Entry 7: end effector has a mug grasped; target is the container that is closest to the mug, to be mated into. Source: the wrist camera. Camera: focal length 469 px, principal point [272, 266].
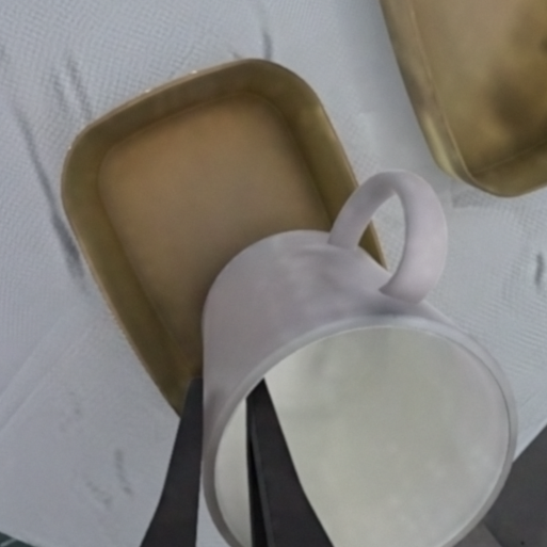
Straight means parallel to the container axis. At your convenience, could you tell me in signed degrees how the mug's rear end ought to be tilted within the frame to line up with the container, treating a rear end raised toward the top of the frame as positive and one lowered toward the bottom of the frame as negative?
+2.3°

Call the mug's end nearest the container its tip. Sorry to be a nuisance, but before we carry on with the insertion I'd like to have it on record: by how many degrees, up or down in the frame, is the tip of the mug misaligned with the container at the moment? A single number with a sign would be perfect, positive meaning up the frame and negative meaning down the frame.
+2.3°

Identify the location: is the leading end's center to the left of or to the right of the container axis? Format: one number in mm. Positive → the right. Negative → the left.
19.7

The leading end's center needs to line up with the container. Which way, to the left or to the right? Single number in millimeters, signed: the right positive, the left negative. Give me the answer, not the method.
-19.7

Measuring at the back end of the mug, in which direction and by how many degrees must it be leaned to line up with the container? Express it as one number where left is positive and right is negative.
-3.0°

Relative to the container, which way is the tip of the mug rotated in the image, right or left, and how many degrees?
Right, 3.0 degrees

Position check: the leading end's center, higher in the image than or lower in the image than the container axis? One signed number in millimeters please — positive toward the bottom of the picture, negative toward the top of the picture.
20.2
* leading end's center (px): [299, 324]
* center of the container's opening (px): [251, 277]
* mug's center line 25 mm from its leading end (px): [312, 350]
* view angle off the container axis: 18.4°
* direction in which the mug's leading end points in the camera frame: [-0.15, -0.30, 0.94]
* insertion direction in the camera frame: [-0.20, -0.25, 0.95]
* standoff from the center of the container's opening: 9.5 mm
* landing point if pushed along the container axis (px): [294, 316]
